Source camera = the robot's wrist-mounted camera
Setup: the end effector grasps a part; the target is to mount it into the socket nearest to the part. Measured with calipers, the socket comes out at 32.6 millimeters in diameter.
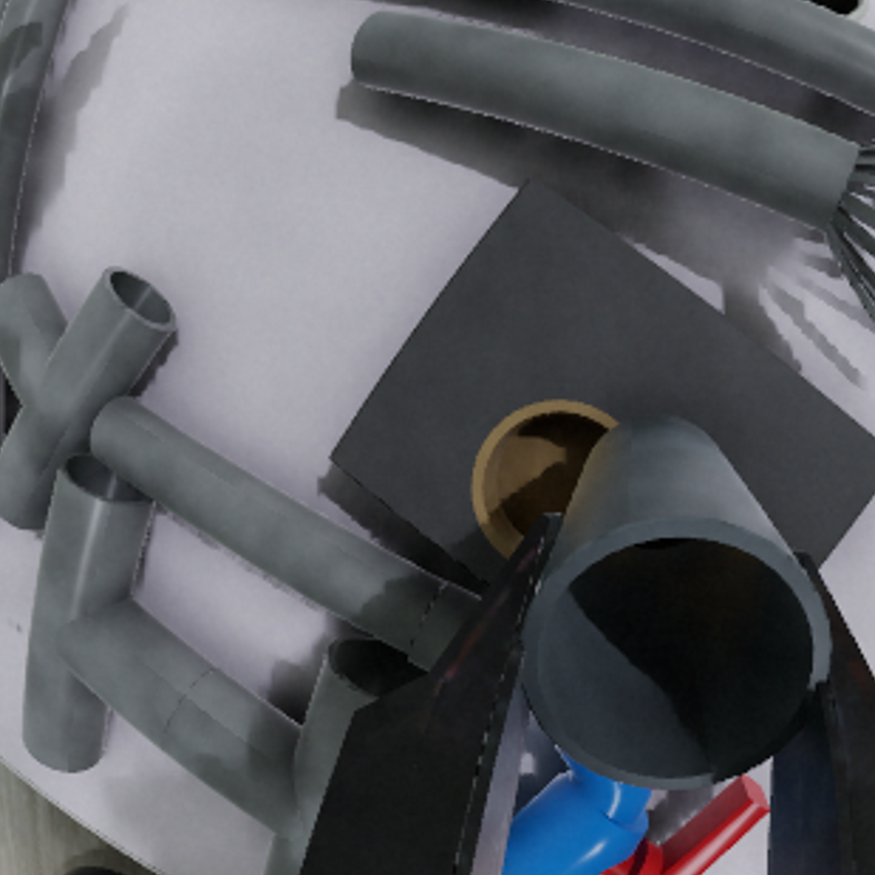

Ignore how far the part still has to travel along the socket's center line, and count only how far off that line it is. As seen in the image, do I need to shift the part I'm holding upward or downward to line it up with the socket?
downward
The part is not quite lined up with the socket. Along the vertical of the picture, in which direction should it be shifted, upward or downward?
Downward
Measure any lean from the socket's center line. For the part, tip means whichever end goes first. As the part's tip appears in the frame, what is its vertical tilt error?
Tip tilted up
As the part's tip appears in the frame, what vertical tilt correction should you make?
Tip tilted down
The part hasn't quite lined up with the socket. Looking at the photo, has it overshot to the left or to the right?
It has overshot to the right.
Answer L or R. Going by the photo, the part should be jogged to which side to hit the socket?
L
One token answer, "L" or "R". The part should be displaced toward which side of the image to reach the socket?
L
